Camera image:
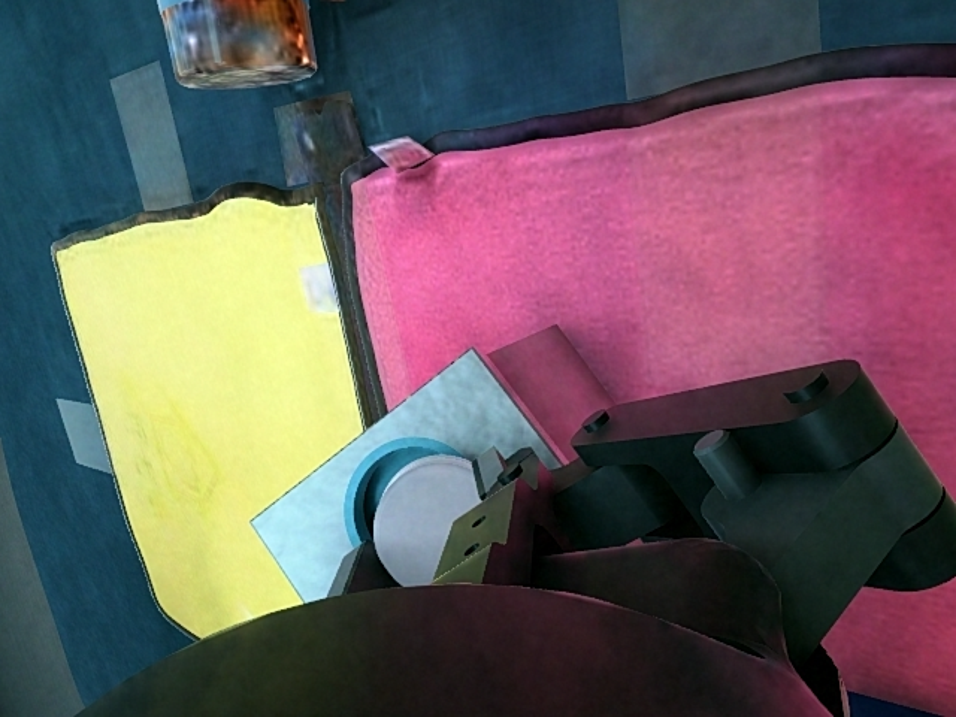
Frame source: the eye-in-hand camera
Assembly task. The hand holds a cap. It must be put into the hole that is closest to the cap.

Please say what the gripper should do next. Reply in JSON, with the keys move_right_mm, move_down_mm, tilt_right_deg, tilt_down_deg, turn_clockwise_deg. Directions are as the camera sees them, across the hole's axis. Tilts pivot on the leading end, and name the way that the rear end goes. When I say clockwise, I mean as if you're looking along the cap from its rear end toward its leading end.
{"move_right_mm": -8.6, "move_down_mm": -0.9, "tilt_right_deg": -10, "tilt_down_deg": -5, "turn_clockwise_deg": 0}
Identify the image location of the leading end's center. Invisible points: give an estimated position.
(441, 517)
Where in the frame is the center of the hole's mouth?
(414, 510)
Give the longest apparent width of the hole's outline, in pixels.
129
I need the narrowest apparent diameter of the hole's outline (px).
123
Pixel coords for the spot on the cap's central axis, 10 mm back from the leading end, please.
(441, 526)
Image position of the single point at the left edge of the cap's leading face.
(378, 518)
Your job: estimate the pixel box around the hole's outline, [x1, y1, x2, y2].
[353, 447, 476, 575]
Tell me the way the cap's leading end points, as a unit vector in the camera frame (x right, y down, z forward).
[-0.03, 0.00, 1.00]
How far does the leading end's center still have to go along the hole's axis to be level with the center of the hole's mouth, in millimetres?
5.8 mm
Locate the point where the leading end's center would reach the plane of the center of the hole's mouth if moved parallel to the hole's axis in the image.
(446, 514)
